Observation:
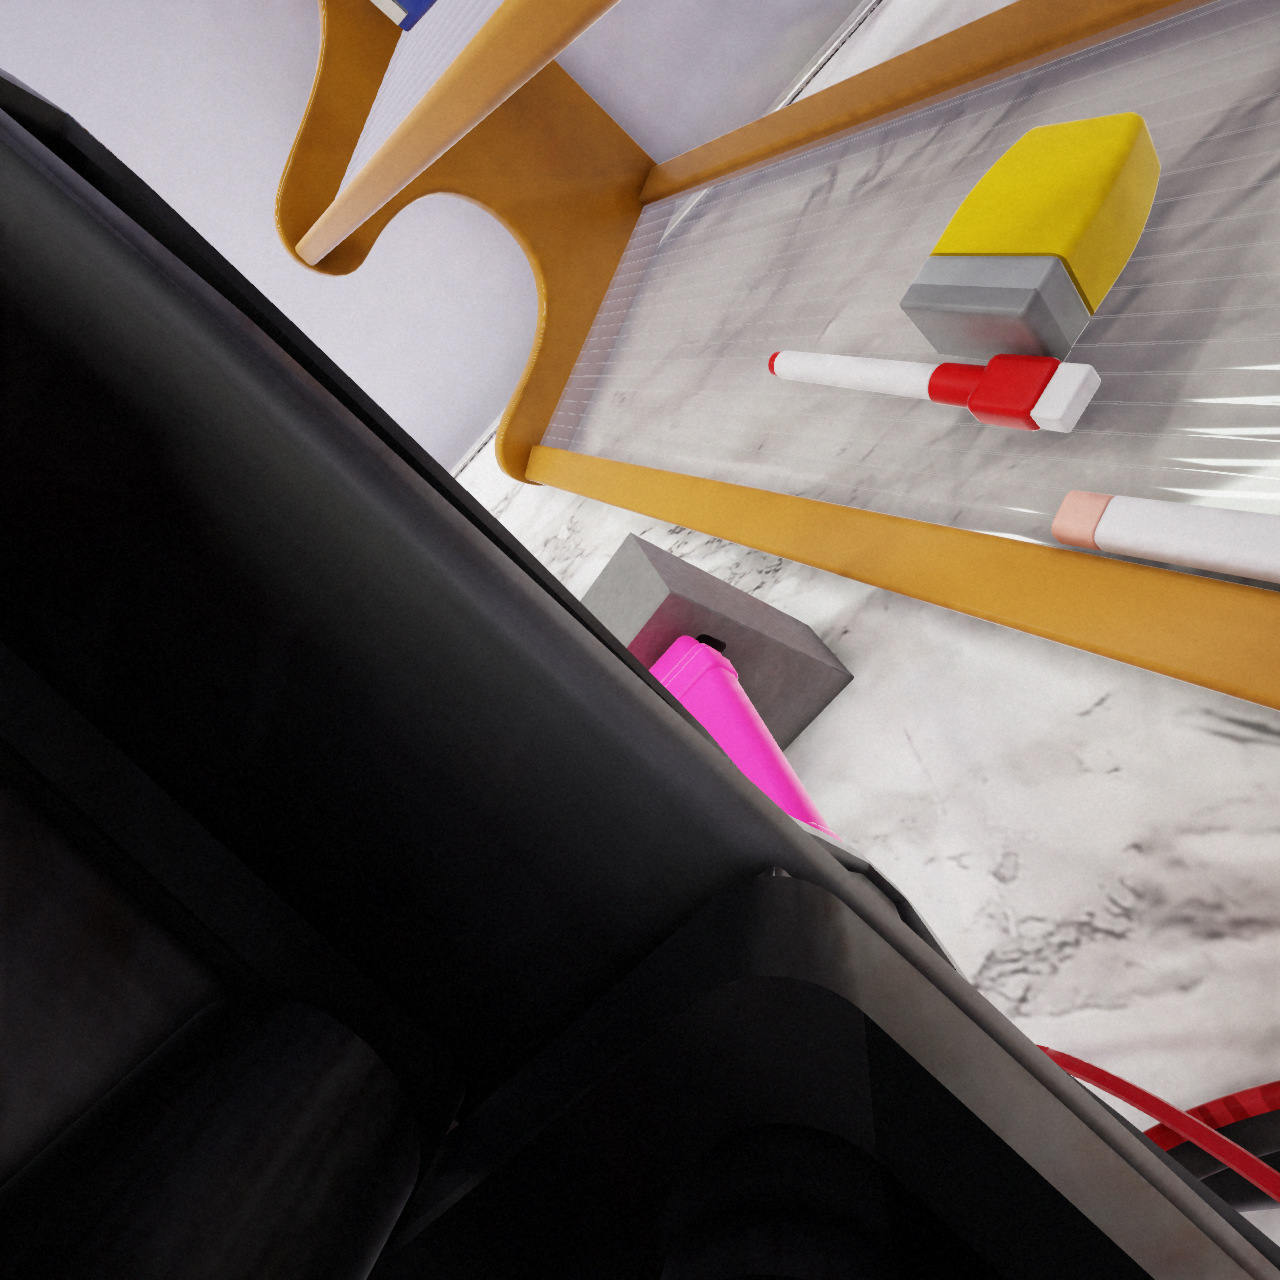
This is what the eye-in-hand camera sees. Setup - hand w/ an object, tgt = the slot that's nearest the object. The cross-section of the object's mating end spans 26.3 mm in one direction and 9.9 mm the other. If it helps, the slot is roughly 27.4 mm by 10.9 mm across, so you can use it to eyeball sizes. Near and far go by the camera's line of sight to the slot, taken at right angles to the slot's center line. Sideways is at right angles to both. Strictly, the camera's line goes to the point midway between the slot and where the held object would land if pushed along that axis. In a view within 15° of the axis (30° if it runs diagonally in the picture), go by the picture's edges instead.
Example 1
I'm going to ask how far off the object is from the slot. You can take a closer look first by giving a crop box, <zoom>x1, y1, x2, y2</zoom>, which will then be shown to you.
<zoom>560, 500, 800, 740</zoom>
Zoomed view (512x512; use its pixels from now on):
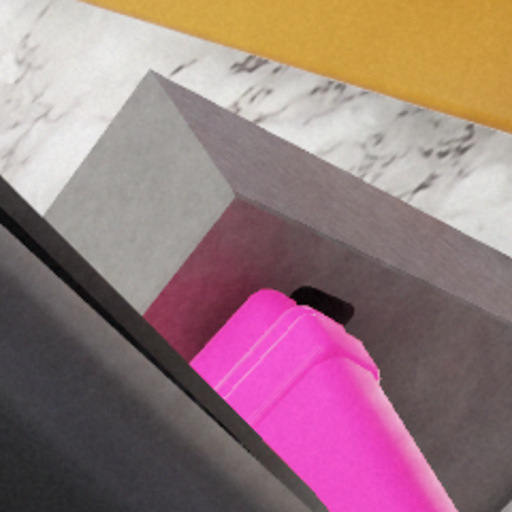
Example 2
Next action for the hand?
Swing the object's back end 3° right and 7° away from the camera, pivoting on its leading end. Twist it 4° counterclockwise, as seen from its back end. Shift the object 1.6 mm right and 9.9 mm away from the camera. Then guide it straight in.
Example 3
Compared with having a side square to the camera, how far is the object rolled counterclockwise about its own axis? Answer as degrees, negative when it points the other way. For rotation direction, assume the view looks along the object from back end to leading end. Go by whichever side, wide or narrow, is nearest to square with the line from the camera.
27
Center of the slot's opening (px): [264, 375]
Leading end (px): [229, 342]
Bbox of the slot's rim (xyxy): [169, 282, 360, 459]
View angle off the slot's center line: 50°
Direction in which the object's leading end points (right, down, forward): [-0.26, -0.56, 0.79]
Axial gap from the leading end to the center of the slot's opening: 1.1 mm
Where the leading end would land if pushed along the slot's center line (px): [225, 336]
